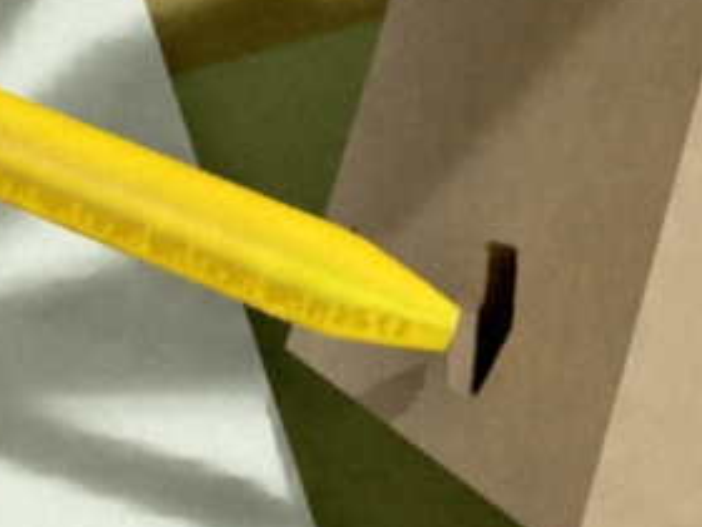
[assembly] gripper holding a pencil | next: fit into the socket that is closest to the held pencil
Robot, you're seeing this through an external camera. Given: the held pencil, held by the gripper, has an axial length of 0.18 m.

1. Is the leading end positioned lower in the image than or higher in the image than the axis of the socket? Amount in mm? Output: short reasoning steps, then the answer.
Leading end at (455, 331), socket at (481, 317)
Gap along the axis ≈ 1.9 mm
Pushed straight in, it lands at (482, 340)
Its miss has a component of 22.1 px toward the bottom of the picture
Scale that way ≈ 15.28 px/mm
Offset = 22.1 / 15.28 = 1.4 mm
Final answer: Lower, 1.4 mm
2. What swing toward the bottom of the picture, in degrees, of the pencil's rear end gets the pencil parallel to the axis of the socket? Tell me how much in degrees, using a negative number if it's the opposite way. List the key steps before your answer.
Leading end at (455, 331)
30 mm back along its center line: (35, 159)
If it were straight, that would be at (19, 188)
The difference has a component of 33.0 px toward the top of the picture
At about 15.03 px/mm, that's 33.0 / 15.03 = 2.2 mm
Its rear end leans asin(2.2 / 30) = 4° that way, so its leading end points toward the bottom of the picture
Final answer: 4
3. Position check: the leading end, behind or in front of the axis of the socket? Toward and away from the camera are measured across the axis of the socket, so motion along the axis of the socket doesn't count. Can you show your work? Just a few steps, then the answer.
Leading end at (455, 331), socket at (481, 317)
Gap along the axis ≈ 1.9 mm
Pushed straight in, it lands at (482, 340)
Its miss has a component of 7.6 px toward the viewer
Scale that way ≈ 5.46 px/mm
Offset = 7.6 / 5.46 = 1.4 mm
Final answer: In front
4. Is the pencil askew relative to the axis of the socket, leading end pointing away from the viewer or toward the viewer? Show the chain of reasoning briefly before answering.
If it were straight, the pencil would be seen about 71° from end-on
It's seen about 79° from end-on
Its rear end leans 79 - 71 = 8° away from the viewer, so its leading end points toward the viewer
Final answer: Toward
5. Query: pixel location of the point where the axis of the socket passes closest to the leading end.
(454, 308)
